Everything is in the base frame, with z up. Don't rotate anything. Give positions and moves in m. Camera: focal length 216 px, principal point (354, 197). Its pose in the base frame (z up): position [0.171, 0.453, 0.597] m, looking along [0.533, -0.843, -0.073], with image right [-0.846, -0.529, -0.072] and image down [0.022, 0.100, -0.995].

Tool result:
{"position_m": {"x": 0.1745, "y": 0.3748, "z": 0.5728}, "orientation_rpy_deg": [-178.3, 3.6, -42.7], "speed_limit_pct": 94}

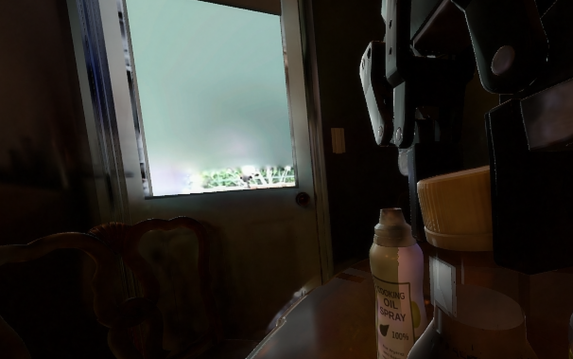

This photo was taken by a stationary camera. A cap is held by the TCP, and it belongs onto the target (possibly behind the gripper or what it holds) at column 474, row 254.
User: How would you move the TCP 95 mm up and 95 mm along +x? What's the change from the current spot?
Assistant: {"x": 0.0950, "y": 0.0000, "z": 0.0950}
